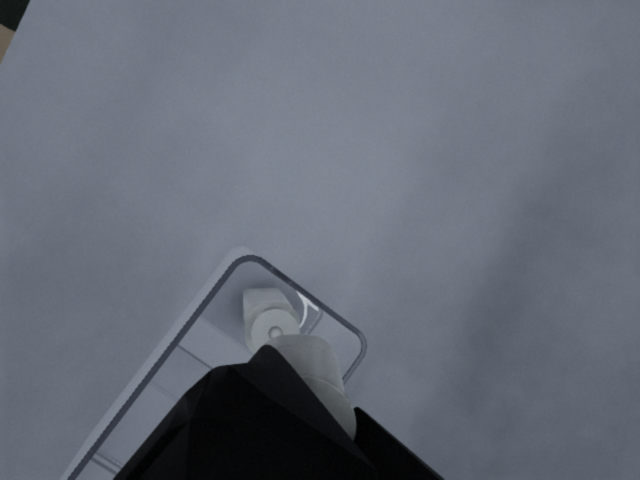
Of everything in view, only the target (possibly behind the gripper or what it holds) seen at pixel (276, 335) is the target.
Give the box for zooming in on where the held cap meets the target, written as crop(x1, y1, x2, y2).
crop(200, 300, 370, 470)
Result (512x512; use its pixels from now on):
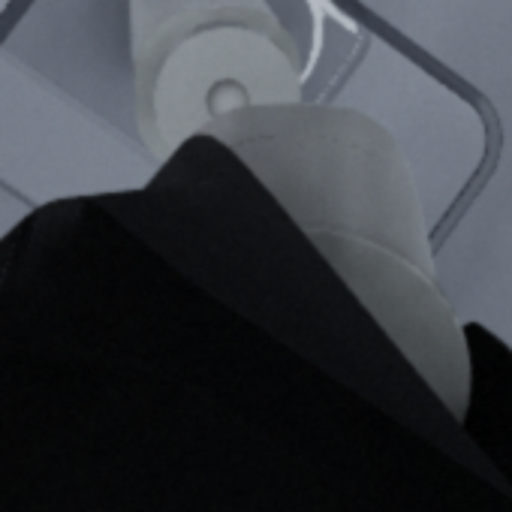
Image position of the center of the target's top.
[229, 105]
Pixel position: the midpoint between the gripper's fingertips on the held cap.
[299, 290]
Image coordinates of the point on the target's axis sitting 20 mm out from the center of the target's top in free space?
[246, 141]
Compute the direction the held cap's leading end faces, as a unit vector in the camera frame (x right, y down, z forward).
[-0.06, -0.25, 0.97]
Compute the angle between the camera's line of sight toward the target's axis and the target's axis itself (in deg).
13°
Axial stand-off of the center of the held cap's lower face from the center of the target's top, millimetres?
Unclear from nearly end-on: about 41 to 62 mm. A look from the side would help.
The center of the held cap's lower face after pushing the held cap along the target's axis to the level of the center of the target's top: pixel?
[230, 93]
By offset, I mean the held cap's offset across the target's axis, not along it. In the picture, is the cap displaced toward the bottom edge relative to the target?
No
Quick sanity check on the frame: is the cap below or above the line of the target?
Above
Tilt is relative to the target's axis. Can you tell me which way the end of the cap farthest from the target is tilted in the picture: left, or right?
Left
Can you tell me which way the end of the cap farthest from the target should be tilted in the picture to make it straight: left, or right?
Right
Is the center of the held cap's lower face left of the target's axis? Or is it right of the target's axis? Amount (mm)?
Right, 0.1 mm
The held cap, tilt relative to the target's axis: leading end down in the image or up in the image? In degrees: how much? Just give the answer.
Up, 13°
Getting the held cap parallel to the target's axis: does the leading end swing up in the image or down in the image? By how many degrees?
Down, 13°
